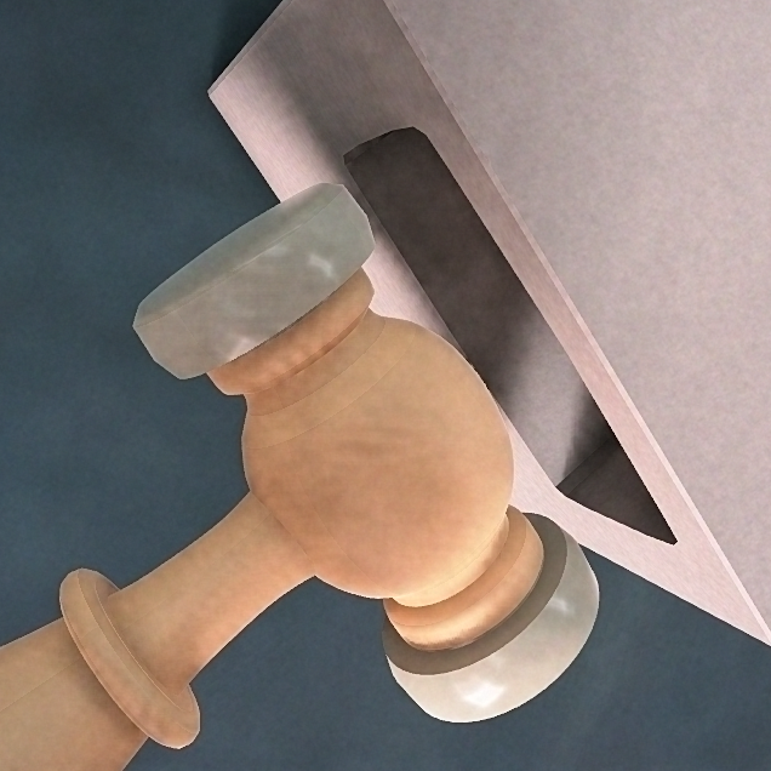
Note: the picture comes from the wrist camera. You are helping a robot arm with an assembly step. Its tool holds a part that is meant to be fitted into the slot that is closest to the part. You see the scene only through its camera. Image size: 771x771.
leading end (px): (473, 376)
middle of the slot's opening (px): (502, 343)
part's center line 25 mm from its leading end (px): (340, 484)
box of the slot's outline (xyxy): [334, 118, 690, 555]
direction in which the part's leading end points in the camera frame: [0.77, -0.58, 0.27]
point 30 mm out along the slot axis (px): (353, 465)
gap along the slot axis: 8.8 mm
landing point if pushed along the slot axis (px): (516, 341)
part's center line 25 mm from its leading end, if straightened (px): (341, 485)
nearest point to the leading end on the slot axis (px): (460, 377)

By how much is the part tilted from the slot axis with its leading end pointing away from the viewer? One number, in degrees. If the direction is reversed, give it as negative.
0

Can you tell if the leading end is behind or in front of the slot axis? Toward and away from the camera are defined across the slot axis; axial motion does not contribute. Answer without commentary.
in front

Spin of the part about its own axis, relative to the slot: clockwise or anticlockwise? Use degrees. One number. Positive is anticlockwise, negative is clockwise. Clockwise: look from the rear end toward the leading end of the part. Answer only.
-1

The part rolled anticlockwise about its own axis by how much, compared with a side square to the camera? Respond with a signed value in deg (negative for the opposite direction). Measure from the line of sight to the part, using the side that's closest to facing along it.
-22
